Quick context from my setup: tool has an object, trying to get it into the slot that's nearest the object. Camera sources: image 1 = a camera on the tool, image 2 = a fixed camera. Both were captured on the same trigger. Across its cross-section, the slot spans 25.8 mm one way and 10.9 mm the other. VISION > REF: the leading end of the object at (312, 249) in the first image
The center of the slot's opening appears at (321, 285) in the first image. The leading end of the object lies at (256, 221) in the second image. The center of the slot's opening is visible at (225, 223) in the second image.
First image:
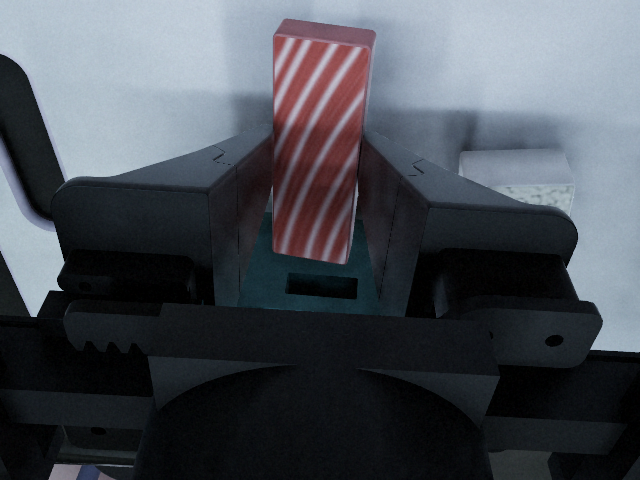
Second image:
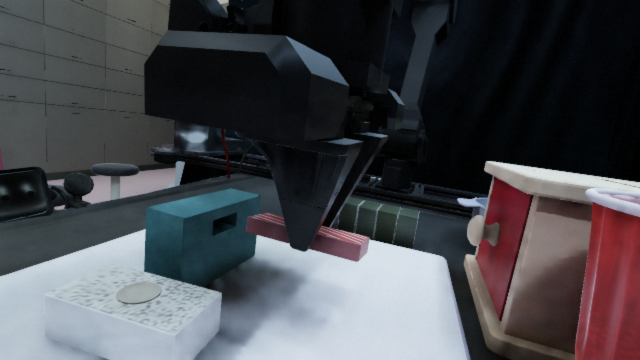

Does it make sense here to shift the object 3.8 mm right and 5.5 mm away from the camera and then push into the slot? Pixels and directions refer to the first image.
No. Twist the object 6° counterclockwise, as seen from its back end. Then make that move, and slide it straight in.
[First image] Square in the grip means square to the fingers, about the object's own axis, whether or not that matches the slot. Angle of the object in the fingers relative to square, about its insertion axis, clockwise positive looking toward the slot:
+10°
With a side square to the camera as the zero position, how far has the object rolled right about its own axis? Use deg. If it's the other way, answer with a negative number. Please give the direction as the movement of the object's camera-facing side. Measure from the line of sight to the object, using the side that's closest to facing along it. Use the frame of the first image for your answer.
-9
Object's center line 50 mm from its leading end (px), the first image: (320, 118)
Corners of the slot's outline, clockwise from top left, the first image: (288, 272), (357, 278), (356, 299), (284, 293)
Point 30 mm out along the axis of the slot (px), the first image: (325, 222)
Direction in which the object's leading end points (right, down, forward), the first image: [-0.05, 0.74, 0.67]
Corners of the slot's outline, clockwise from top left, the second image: (213, 220), (237, 212), (236, 226), (212, 236)
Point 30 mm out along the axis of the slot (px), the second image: (262, 233)
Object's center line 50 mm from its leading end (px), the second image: (325, 239)
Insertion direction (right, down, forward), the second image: [-0.93, -0.18, 0.34]
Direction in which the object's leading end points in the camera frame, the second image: [-0.92, -0.17, 0.36]
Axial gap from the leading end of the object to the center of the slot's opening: 22.5 mm
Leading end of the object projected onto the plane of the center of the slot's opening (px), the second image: (229, 214)
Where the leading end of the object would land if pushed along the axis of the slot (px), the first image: (310, 296)
